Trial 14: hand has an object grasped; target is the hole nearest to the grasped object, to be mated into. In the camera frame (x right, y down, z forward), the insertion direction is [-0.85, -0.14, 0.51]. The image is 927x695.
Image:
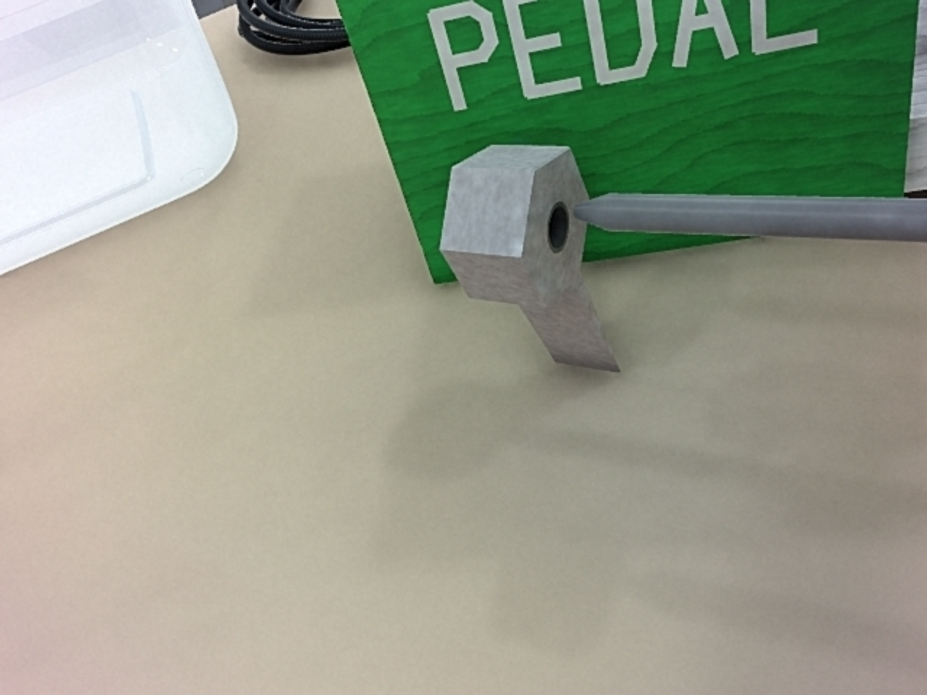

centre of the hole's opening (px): (558, 227)
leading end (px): (574, 211)
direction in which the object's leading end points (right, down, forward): [-0.87, -0.10, 0.47]
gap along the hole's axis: 2.6 mm
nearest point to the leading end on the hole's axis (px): (572, 228)
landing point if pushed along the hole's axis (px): (560, 210)
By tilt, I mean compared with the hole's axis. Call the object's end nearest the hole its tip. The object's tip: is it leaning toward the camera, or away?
toward
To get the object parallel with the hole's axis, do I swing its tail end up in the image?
no
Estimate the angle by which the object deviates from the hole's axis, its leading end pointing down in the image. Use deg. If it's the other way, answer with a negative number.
2.0
